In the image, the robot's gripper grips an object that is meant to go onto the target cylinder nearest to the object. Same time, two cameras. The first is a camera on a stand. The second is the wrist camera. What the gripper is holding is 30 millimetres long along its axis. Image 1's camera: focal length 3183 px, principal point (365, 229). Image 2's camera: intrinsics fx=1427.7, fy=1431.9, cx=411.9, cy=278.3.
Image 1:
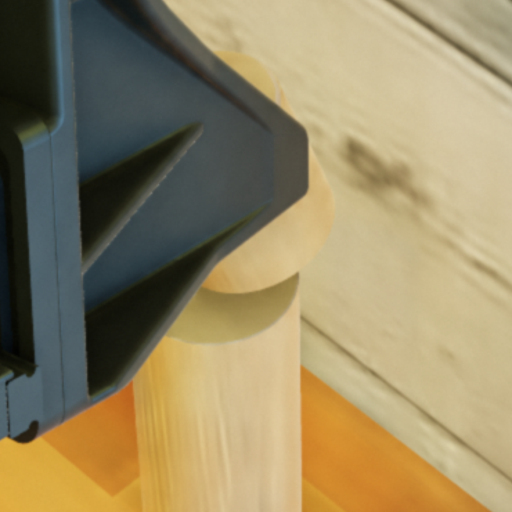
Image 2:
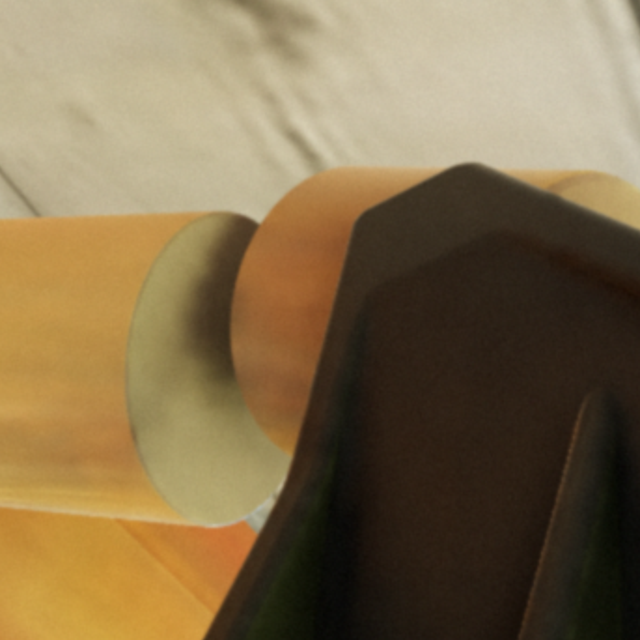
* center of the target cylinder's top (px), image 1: (212, 277)
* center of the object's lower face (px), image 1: (253, 224)
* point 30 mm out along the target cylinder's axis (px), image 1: (207, 158)
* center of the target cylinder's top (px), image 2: (230, 368)
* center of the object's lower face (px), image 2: (352, 318)
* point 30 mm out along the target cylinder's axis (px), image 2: (521, 377)
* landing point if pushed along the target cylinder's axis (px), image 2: (271, 317)
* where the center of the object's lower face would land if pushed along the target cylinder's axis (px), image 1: (254, 260)
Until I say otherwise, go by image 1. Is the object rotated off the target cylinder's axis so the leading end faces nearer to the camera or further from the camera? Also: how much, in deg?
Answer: 2 deg further
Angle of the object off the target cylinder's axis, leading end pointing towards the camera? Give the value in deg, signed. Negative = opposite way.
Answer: -2
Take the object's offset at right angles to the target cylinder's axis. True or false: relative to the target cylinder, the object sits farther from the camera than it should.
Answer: True
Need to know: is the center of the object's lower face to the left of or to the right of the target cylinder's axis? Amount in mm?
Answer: 7 mm right
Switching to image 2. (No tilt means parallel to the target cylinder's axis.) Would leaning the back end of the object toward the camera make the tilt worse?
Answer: Yes
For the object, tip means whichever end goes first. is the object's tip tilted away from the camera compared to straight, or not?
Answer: yes
